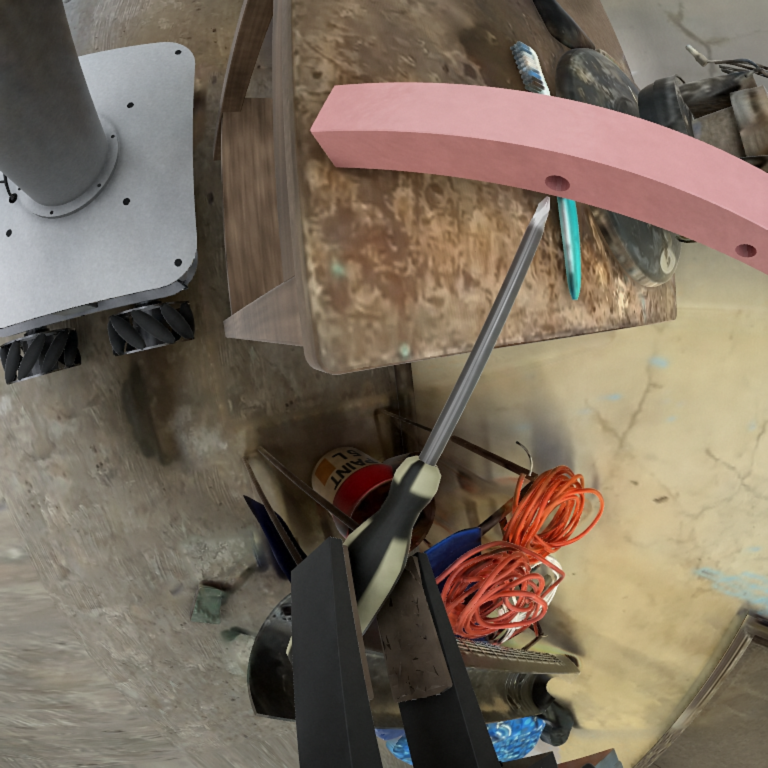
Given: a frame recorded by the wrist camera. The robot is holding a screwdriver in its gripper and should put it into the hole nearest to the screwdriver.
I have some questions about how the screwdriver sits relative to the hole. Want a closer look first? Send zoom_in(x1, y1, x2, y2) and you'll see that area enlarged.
zoom_in(490, 150, 630, 290)
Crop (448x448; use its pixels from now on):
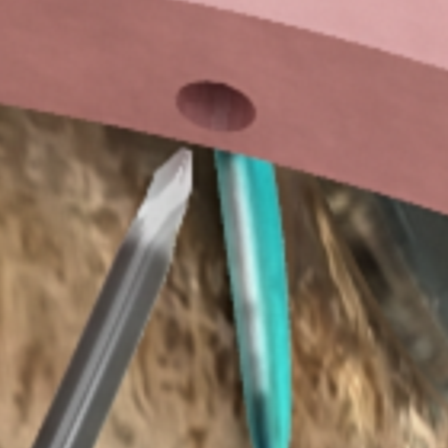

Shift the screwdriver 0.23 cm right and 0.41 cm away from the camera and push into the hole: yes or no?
No. Swing the screwdriver's back end 10° right, pivoting on its leading end. Then make that move, and push it straight in.

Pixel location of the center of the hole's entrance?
(215, 107)

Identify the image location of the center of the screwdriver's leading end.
(186, 151)

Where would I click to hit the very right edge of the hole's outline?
(256, 116)

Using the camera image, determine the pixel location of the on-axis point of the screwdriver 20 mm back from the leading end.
(123, 307)

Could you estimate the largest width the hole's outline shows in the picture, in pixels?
83

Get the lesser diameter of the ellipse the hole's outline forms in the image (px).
48

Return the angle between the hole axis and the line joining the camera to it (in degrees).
52

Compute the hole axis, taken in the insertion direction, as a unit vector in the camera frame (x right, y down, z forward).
[0.30, -0.95, 0.02]

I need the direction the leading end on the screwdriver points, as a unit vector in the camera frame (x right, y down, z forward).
[0.44, -0.90, -0.04]

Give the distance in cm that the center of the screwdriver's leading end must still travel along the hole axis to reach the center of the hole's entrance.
0.98 cm

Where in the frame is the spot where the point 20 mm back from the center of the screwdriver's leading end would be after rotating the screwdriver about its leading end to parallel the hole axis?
(156, 317)

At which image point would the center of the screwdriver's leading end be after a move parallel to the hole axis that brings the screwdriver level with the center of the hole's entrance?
(198, 79)

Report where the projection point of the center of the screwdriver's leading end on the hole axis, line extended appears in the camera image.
(204, 178)
